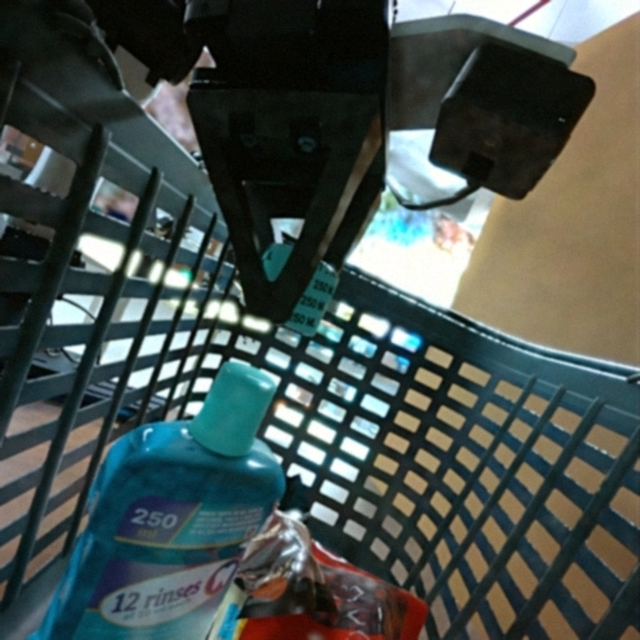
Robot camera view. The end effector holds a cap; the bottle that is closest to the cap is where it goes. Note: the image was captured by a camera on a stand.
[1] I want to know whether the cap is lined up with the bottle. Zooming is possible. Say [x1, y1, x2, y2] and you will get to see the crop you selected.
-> [190, 270, 350, 430]
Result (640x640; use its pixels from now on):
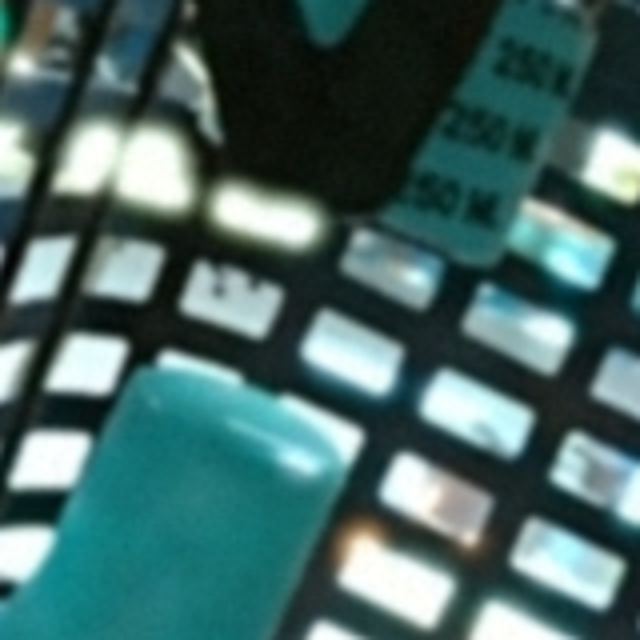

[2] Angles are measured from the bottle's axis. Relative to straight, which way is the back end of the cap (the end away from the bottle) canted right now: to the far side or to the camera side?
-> Far side

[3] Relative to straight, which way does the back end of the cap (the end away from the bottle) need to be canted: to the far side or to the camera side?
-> Camera side

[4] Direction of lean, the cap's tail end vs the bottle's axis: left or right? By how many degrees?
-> Right, 1°

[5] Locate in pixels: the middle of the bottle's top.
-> [245, 414]

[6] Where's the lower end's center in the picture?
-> [344, 204]

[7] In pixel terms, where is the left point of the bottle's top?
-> [137, 365]

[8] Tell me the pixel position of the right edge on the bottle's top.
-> [351, 461]

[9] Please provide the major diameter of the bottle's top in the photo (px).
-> 232 px

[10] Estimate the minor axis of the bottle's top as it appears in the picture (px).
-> 61 px

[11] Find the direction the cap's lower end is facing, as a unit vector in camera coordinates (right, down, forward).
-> [-0.44, 0.90, -0.05]

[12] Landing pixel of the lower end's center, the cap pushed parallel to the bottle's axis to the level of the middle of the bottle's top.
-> [244, 415]

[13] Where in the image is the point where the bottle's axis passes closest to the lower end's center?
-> [344, 204]
